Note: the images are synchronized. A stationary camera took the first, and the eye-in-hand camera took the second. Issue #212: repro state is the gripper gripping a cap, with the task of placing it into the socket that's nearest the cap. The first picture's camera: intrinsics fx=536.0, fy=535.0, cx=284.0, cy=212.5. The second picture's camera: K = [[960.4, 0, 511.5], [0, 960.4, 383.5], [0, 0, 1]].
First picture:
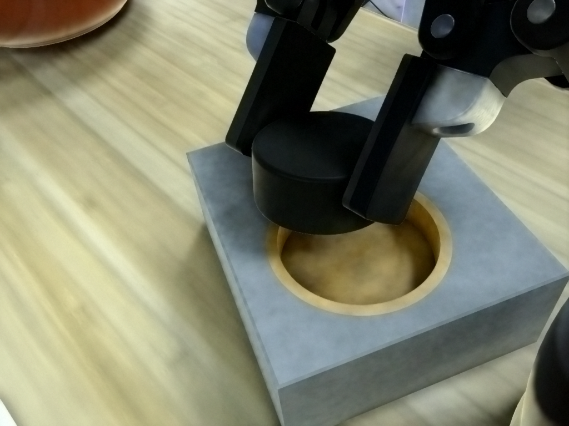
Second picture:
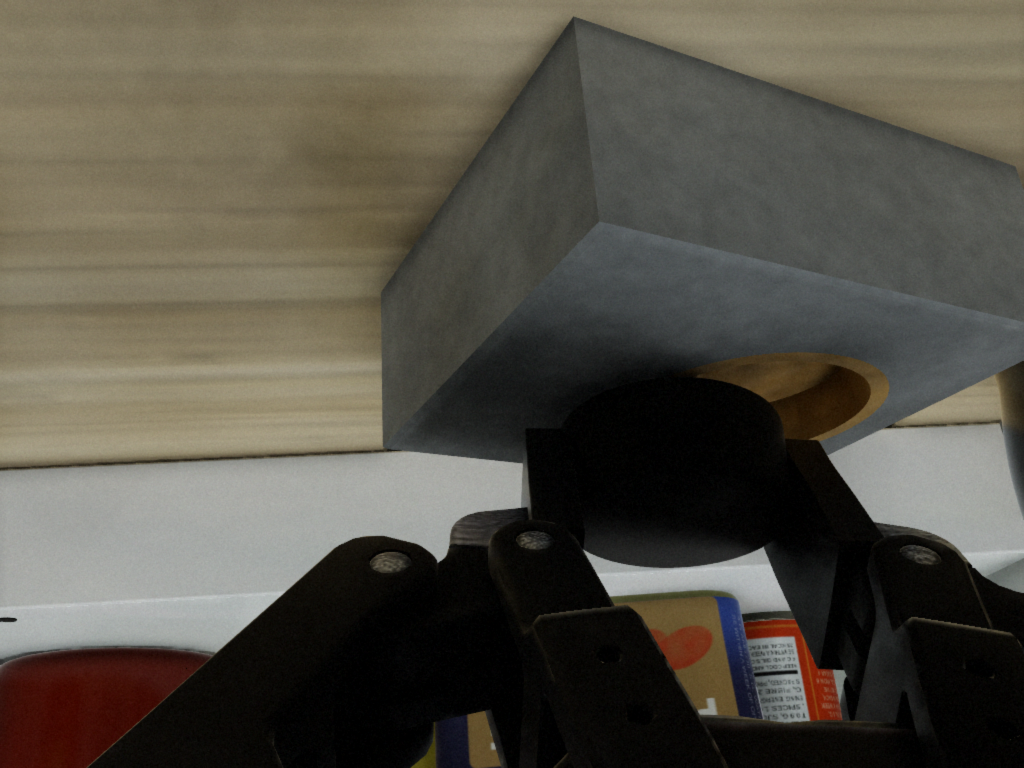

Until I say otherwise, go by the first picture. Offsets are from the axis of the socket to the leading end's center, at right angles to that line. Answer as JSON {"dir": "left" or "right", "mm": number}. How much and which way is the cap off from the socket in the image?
{"dir": "left", "mm": 9}

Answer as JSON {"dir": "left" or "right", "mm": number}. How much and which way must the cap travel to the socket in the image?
{"dir": "right", "mm": 9}

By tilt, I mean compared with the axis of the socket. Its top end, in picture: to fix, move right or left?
left

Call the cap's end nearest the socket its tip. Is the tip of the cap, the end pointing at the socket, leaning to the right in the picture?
No

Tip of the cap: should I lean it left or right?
Right.

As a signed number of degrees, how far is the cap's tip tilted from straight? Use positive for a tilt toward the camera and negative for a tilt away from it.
+10.5°

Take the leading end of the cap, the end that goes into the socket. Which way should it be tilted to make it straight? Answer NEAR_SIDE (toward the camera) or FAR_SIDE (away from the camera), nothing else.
FAR_SIDE

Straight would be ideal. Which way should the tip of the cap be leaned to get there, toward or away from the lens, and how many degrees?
Away from the lens, 10.5°

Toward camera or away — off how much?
12 mm away from the camera.
